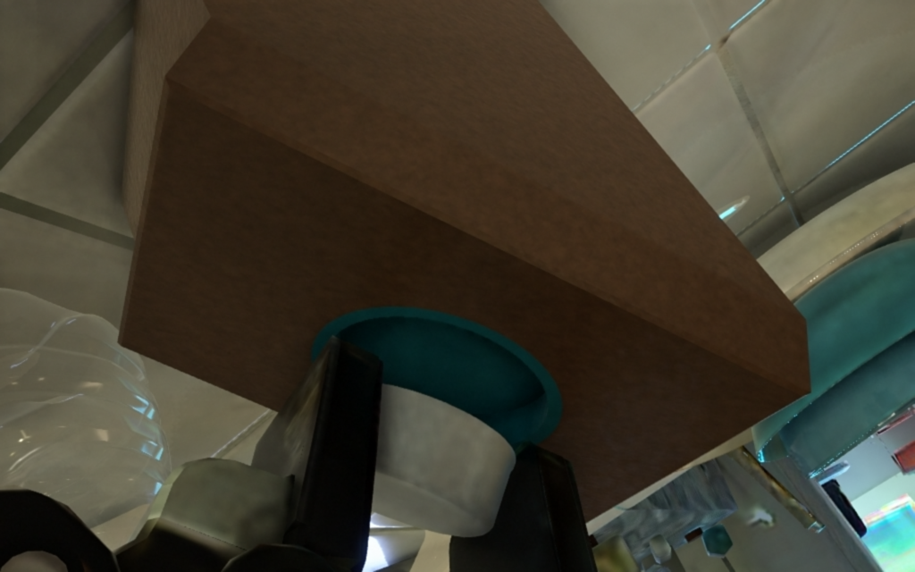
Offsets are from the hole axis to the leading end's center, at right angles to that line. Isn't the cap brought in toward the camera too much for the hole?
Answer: No
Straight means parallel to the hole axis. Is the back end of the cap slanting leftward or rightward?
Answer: It slants leftward.
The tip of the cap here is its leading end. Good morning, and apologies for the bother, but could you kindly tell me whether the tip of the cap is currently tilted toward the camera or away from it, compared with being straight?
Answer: Toward
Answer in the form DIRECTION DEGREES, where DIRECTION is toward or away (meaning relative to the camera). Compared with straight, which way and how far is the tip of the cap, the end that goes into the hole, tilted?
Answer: toward 11
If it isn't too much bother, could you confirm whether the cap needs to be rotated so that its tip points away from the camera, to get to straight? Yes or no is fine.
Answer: Yes
